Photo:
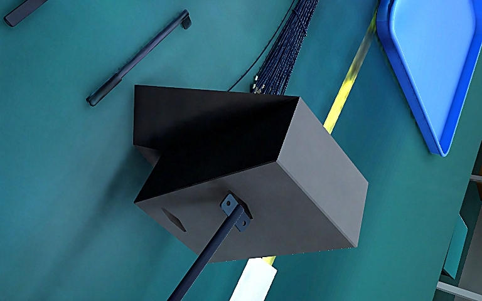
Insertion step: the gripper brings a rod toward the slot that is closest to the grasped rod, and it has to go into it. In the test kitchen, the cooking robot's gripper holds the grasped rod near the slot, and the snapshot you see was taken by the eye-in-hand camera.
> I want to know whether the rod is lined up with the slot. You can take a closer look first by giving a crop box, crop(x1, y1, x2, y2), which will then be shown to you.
crop(130, 101, 330, 301)
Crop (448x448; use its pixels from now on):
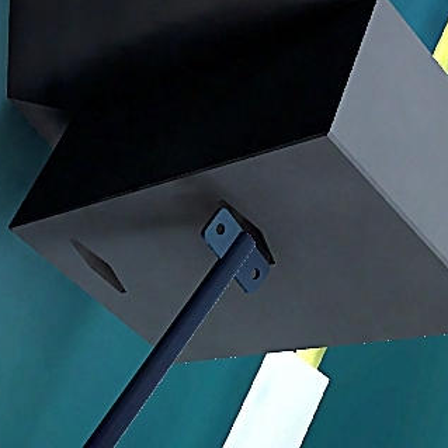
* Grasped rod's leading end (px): (247, 237)
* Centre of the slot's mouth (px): (248, 232)
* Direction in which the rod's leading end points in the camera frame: [0.53, -0.69, 0.50]
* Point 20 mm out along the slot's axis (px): (215, 316)
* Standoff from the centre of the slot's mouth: 5 mm
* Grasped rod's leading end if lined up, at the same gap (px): (239, 254)
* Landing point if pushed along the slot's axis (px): (256, 215)
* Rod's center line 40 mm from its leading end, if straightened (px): (172, 427)
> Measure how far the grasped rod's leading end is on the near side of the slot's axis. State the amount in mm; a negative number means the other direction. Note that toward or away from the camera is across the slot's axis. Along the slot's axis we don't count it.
+7
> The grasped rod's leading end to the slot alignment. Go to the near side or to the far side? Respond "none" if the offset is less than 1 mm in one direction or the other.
Far side
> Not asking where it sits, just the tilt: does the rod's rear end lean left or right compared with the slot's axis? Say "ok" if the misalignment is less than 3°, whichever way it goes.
Left
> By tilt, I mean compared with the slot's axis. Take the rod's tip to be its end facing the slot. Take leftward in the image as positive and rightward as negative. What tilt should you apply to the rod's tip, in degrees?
13°
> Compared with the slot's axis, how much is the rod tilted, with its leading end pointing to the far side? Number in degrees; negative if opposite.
-7
